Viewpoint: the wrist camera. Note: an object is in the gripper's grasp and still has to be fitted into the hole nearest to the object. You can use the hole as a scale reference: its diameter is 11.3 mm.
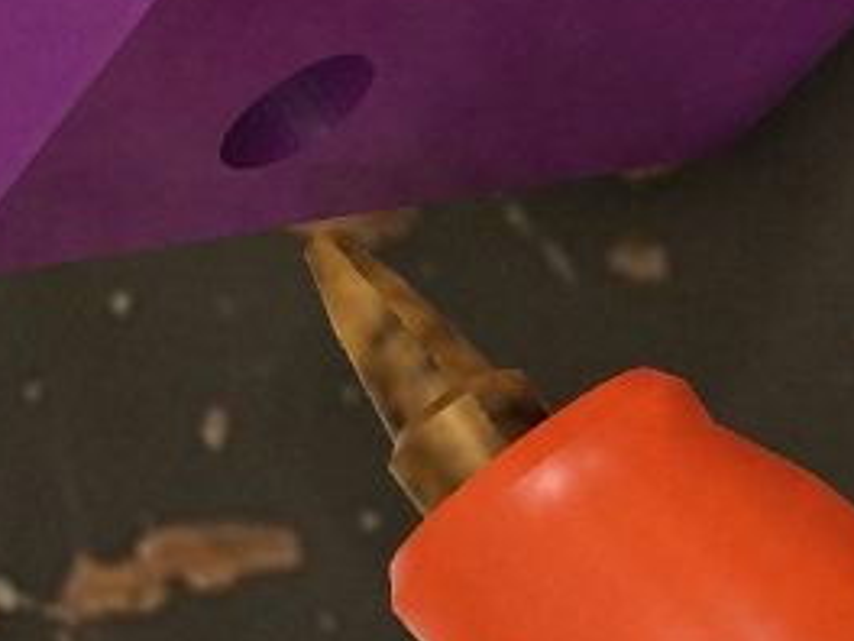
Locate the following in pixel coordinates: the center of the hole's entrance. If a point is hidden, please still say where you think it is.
[298, 112]
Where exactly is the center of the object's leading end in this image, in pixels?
[320, 240]
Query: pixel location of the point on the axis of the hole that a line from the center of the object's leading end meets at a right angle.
[372, 221]
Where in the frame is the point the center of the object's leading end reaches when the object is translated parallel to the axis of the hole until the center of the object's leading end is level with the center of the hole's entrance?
[245, 130]
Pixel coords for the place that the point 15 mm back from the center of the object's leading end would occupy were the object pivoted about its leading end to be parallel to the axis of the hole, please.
[454, 437]
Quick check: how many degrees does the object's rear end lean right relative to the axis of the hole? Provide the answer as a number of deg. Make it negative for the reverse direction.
+3
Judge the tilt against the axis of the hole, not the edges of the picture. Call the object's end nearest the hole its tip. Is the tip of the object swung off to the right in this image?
No.
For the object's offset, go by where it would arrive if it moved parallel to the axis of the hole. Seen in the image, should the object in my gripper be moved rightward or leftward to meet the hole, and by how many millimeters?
Rightward, 3 mm
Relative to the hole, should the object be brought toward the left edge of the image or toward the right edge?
It should be brought toward the right edge.
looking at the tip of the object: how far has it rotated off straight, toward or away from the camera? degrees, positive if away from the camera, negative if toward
-3°
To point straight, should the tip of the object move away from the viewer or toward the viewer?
away
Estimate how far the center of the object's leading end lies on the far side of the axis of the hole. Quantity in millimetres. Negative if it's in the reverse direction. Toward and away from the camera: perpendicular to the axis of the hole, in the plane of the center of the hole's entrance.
-2
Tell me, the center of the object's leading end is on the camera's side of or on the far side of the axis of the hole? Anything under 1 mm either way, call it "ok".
camera's side
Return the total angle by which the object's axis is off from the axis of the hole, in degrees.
4
